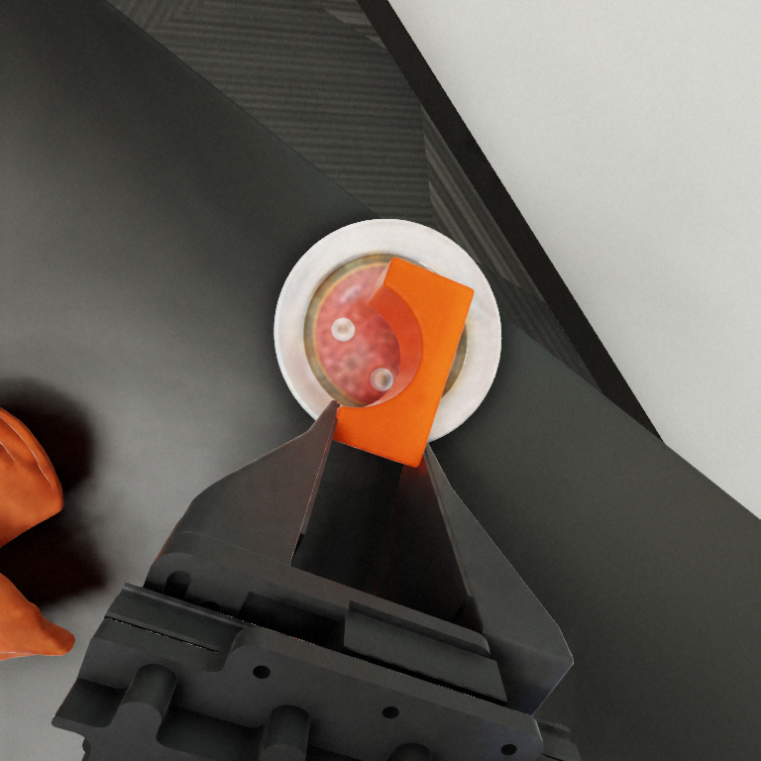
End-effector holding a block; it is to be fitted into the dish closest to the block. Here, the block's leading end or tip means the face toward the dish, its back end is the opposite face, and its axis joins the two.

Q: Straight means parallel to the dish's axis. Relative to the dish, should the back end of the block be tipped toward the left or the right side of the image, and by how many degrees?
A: Toward the left side, 2.0 degrees
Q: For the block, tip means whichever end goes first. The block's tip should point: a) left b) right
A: b
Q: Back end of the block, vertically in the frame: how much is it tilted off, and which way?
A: 2.4°, up
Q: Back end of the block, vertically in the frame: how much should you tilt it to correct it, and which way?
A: 2.4°, down
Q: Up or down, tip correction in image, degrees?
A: Up 2.4°
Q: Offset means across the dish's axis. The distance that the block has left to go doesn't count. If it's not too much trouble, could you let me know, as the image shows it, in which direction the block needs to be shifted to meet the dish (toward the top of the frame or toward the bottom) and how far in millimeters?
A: Toward the top of the frame, 14.2 mm
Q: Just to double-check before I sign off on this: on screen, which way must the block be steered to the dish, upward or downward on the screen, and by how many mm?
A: Upward, 14.2 mm
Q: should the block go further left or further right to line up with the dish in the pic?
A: further right
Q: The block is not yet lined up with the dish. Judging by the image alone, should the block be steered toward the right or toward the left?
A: Toward the right
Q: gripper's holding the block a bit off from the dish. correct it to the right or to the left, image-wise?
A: to the right
